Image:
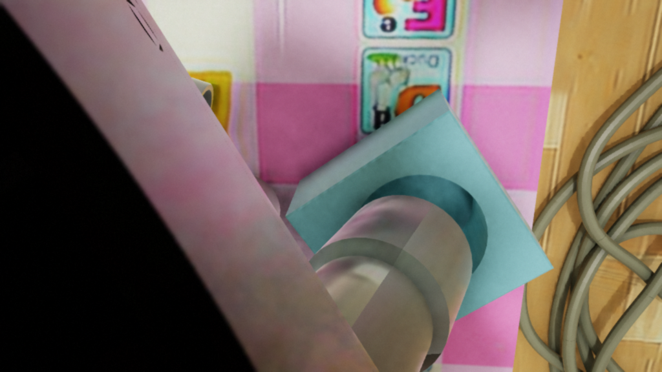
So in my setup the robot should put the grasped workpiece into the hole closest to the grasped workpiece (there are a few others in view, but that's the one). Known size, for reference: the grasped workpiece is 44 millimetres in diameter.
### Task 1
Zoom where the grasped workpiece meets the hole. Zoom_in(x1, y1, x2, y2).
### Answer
zoom_in(200, 32, 540, 372)
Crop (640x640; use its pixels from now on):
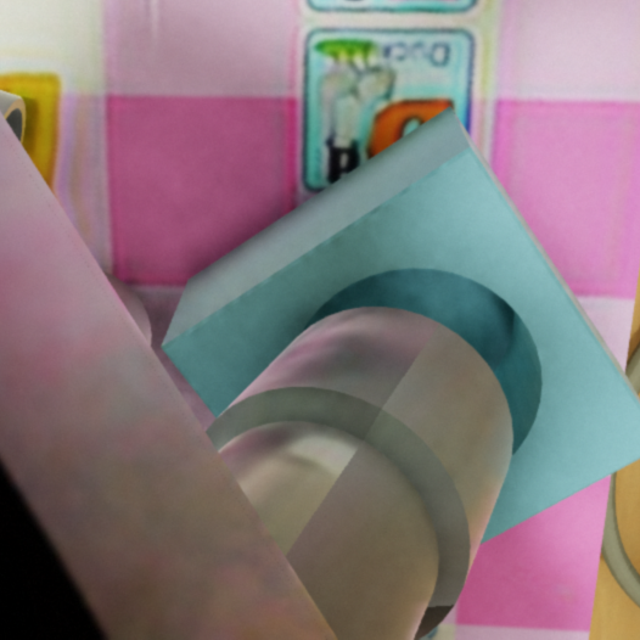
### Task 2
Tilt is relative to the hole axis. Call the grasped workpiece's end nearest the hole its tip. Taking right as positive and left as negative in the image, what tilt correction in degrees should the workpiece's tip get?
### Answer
-17.0°
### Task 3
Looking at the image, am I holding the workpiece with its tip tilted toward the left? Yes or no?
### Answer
No
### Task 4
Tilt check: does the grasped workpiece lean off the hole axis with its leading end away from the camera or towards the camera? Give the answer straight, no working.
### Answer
away
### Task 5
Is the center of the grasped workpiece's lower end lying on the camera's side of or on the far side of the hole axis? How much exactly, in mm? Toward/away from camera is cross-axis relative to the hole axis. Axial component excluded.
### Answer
far side, 0.3 mm
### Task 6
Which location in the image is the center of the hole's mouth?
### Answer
(413, 387)
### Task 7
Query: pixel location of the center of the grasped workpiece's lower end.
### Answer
(386, 425)
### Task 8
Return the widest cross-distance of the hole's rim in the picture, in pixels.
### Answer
254 px
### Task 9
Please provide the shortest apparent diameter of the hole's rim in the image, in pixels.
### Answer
228 px
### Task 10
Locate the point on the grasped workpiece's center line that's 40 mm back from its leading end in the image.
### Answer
(313, 537)
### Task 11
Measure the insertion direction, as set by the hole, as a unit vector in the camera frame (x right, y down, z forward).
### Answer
[0.08, -0.34, 0.94]
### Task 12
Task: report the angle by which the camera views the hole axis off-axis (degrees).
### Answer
24.9°
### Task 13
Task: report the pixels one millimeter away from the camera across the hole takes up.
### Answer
4.9
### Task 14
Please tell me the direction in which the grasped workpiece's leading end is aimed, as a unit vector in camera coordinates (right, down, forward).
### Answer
[0.38, -0.30, 0.88]
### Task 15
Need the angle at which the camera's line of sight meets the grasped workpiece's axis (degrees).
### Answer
29.0°
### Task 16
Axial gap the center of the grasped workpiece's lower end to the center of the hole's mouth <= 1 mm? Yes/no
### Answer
no
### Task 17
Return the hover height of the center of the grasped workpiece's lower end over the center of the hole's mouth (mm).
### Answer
14.0 mm
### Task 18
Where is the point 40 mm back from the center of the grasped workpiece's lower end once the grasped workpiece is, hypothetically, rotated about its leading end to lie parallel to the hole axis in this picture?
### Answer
(396, 551)
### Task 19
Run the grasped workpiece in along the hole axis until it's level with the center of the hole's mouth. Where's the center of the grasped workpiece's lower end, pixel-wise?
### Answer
(383, 391)
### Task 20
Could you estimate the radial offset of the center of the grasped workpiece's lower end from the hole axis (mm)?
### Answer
5.6 mm
